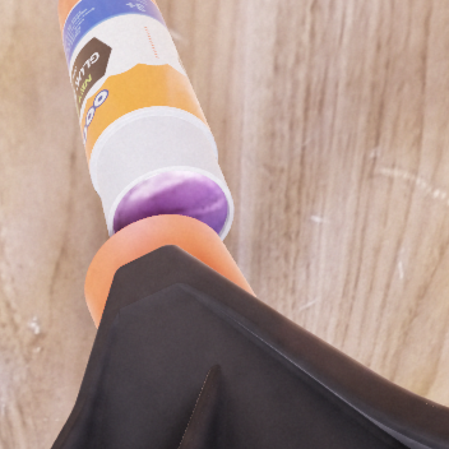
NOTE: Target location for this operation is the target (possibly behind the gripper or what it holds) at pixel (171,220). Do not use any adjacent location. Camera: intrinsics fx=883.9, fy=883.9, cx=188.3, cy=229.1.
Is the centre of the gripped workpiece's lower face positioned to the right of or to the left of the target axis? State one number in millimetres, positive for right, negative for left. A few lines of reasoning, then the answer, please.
Leading end at (157,278), target at (171,220)
Gap along the axis ≈ 11.9 mm
Pushed straight on, it lands at (146,238)
Its miss has a component of 29.1 px left
Scale that way ≈ 5.23 px/mm
Offset = 29.1 / 5.23 = 5.6 mm
Final answer: -5.6
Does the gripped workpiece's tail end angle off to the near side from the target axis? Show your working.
Leading end at (157,278)
10 mm back along its center line: (173,310)
If it were straight, that would be at (167,316)
The difference has a component of 3.0 px to the near side
At about 4.11 px/mm, that's 3.0 / 4.11 = 0.7 mm
Its tail end leans asin(0.7 / 10) = 4° that way, so its leading end points to the far side
Final answer: yes
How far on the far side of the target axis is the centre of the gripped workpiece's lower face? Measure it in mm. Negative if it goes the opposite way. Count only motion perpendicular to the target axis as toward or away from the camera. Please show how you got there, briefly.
Leading end at (157,278), target at (171,220)
Gap along the axis ≈ 11.9 mm
Pushed straight on, it lands at (146,238)
Its miss has a component of 10.0 px to the far side
Scale that way ≈ 4.04 px/mm
Offset = 10.0 / 4.04 = 2.5 mm
Final answer: +2.5
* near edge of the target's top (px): (157,169)
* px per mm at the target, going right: 5.2
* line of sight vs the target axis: 39°
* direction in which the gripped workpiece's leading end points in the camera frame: [-0.31, -0.51, 0.80]
